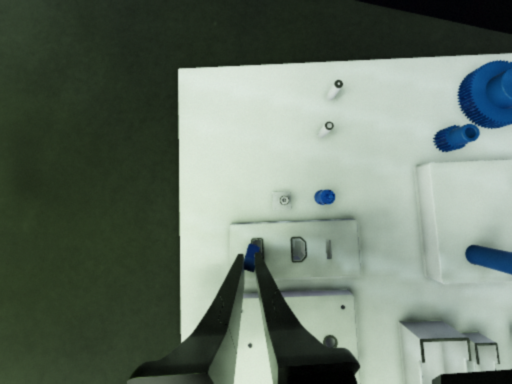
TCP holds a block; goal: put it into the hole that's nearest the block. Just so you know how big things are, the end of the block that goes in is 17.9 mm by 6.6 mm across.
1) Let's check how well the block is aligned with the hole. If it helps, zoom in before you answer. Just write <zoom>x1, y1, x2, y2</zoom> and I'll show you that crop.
<zoom>210, 190, 310, 290</zoom>
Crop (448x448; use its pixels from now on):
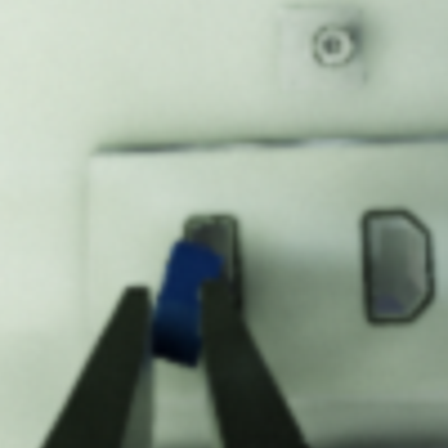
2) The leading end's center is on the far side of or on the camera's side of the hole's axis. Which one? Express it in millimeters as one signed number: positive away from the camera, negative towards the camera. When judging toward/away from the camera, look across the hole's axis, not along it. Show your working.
Leading end at (184, 285), hole at (212, 274)
Gap along the axis ≈ 0.9 mm
Pushed straight in, it lands at (184, 284)
Its miss has a component of 12.5 px away from the camera
Scale that way ≈ 5.08 px/mm
Offset = 12.5 / 5.08 = 2.5 mm
=> 2.5
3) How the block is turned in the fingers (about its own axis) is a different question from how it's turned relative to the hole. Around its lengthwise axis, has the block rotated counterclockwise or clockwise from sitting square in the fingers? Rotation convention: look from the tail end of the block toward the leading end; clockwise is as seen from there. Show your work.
Across its leading end, its midline runs from (168, 280) to (199, 290)
Square in the fingers, that would run from (167, 286) to (200, 284)
So it's rolled about 21° clockwise
=> clockwise
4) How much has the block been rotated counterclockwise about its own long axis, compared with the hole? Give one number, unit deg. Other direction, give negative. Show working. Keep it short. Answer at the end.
Across its leading end, its midline runs from (168, 280) to (199, 290)
Matched to the hole, that would run from (167, 286) to (200, 285)
So it's rolled about 19° clockwise
=> -19
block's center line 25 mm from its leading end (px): (178, 331)
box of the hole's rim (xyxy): [192, 224, 233, 324]
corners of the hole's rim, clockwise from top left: (192, 225), (229, 224), (233, 323), (195, 324)
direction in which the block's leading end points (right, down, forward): [0.01, 0.07, 1.00]
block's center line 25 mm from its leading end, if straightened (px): (178, 332)
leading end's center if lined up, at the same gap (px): (212, 275)
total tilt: 0°
